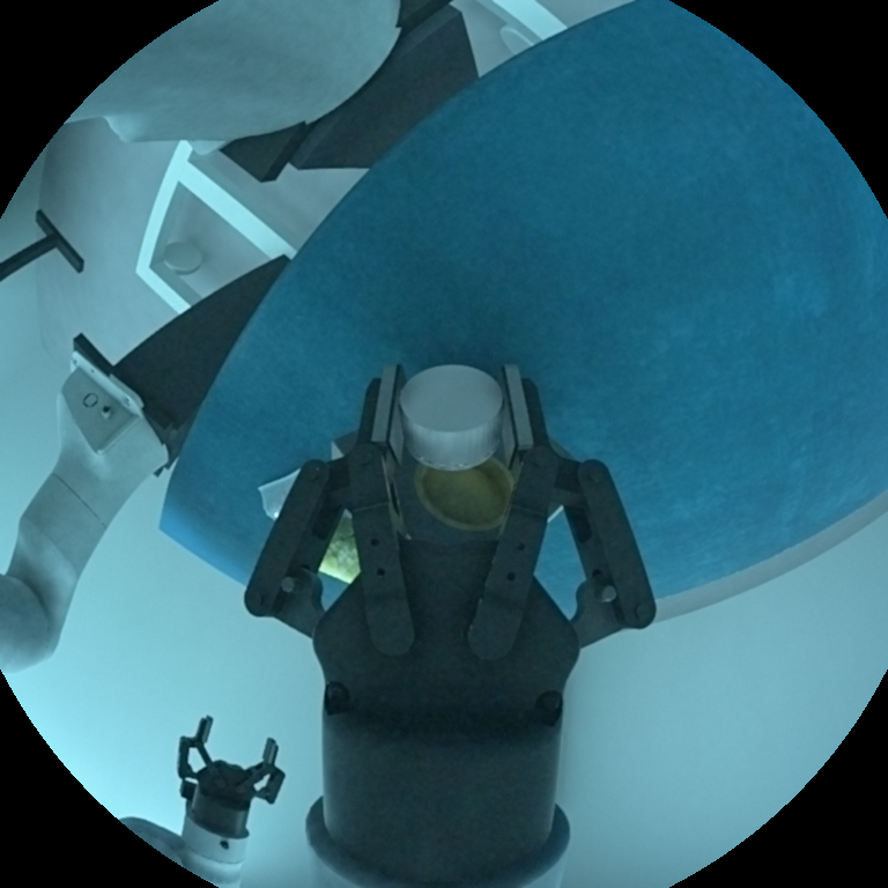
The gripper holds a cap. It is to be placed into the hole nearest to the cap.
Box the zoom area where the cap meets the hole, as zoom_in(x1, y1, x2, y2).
zoom_in(270, 330, 560, 620)
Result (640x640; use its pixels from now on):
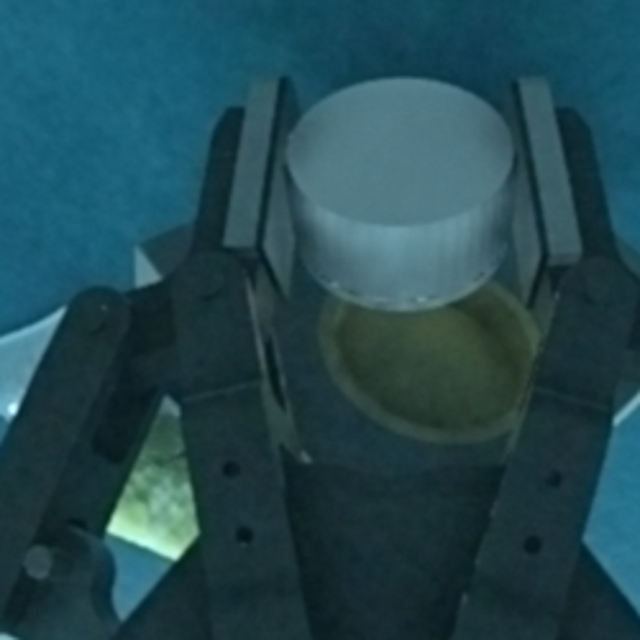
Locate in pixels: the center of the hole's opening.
[436, 340]
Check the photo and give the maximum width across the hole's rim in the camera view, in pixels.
206 px
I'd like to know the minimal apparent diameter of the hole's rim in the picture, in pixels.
156 px
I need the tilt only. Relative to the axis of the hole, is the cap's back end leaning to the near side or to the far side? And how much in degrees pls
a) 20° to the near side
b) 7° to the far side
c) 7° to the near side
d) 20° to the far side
c
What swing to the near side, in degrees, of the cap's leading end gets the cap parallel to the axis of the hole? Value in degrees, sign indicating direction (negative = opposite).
+7
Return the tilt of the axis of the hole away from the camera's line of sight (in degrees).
41°
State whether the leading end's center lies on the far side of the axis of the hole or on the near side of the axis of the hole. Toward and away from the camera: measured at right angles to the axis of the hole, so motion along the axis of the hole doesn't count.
near side
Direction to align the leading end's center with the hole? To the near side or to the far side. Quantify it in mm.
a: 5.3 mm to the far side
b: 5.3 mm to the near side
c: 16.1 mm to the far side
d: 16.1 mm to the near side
a
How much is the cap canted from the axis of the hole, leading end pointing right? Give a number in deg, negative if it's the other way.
+13
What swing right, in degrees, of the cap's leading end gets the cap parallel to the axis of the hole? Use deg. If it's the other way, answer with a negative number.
-13
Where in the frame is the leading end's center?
[402, 226]
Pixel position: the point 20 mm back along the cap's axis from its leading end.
[400, 148]
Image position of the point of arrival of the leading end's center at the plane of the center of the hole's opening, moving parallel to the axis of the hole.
[367, 333]
